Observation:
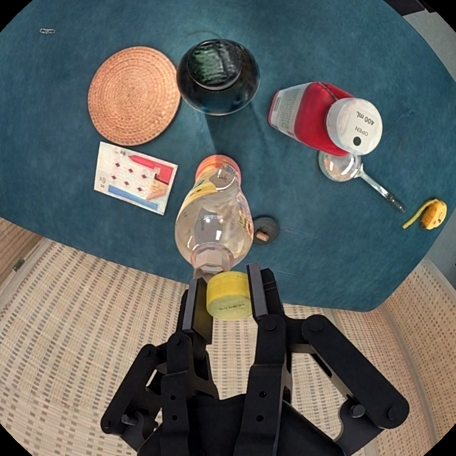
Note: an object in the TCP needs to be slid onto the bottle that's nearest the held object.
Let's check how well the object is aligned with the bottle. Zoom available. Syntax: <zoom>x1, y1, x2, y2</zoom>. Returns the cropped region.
<zoom>160, 220, 290, 350</zoom>
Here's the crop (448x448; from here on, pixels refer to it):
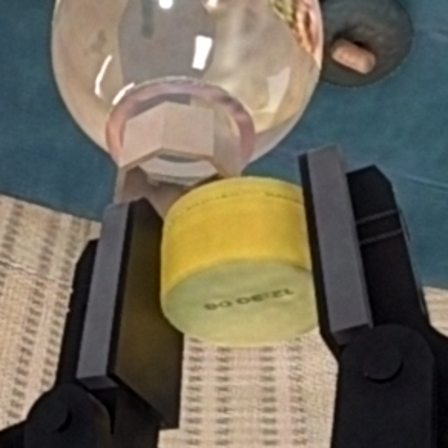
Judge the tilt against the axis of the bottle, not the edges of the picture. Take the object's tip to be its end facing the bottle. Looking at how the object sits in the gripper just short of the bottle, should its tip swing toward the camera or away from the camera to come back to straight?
Its tip should swing 4° away from the camera.
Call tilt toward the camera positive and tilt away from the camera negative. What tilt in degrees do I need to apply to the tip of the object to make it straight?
-4°
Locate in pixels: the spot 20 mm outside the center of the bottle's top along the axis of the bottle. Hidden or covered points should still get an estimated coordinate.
[170, 277]
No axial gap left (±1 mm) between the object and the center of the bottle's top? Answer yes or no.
no
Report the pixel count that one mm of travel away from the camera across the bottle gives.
3.6
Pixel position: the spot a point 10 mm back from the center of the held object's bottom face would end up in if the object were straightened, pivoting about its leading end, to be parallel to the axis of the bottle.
[247, 272]
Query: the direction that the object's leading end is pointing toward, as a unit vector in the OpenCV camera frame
[-0.03, -0.60, 0.80]
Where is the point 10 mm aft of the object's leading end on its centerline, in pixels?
[248, 274]
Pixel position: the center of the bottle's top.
[176, 194]
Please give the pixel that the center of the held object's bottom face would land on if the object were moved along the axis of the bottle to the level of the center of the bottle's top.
[245, 195]
